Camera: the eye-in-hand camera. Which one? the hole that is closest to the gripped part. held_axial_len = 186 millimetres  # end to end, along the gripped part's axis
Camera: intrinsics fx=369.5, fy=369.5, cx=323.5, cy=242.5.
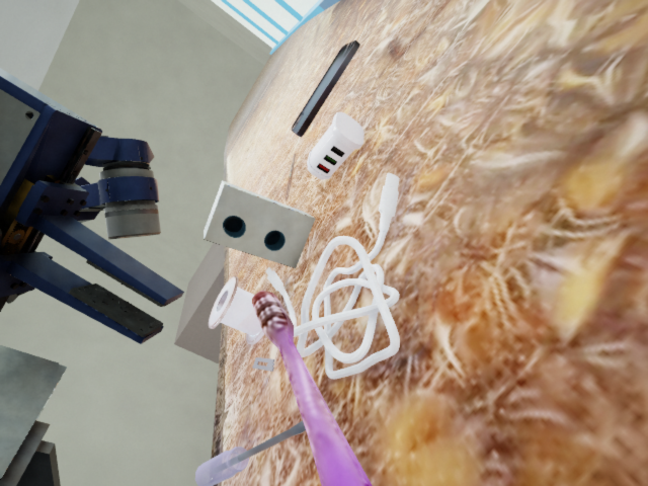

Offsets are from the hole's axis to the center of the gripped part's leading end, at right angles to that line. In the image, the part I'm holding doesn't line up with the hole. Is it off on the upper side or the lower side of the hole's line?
lower

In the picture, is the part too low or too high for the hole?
It's too low in the picture.
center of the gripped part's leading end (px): [263, 296]
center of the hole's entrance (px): [234, 227]

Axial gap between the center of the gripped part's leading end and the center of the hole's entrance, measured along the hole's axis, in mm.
Unclear from nearly end-on: probably 125 to 159 mm. A look from the side would help.
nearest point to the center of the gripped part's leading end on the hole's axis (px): [261, 289]

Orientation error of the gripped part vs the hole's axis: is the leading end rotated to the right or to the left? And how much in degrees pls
5° left

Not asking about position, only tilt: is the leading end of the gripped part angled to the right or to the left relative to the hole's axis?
left
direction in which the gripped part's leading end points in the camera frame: [-0.38, -0.43, 0.82]
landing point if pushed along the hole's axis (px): [235, 231]

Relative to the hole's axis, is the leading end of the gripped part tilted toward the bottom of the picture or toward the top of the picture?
up

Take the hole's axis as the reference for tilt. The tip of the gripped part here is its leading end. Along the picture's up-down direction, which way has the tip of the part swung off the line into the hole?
Upward
